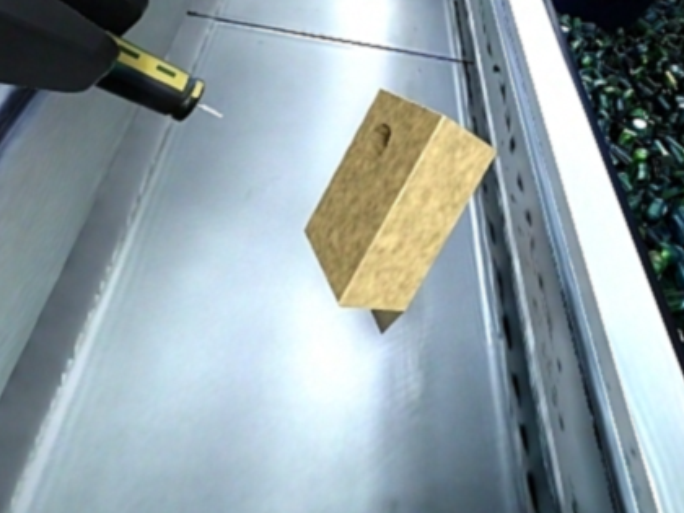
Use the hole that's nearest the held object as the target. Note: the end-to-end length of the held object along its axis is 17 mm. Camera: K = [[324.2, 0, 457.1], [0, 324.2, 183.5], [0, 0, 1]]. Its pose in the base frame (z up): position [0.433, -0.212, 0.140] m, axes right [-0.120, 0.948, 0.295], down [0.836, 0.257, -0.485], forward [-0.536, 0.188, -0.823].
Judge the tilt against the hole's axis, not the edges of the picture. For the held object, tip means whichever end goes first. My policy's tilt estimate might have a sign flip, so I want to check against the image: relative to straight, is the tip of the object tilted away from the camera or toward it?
The tip is tilted away from the camera.

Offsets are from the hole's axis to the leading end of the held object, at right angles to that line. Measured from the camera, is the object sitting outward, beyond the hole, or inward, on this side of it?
Outward

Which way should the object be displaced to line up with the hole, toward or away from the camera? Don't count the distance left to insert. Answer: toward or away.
toward

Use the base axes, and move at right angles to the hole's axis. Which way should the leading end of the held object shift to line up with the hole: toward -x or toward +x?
-x

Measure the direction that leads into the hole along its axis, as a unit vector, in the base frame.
[-0.18, 0.83, -0.53]

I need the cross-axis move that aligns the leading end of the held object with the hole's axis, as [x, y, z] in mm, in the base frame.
[-5.3, 2.8, 6.2]

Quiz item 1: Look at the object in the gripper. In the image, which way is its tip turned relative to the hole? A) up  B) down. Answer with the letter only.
B
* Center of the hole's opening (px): (377, 142)
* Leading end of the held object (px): (219, 114)
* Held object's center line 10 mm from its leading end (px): (151, 82)
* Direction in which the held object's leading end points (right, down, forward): [0.57, 0.36, 0.74]
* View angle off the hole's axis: 62°
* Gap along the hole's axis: 29.9 mm
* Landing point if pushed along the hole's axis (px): (358, 170)
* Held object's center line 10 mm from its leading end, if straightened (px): (149, 86)
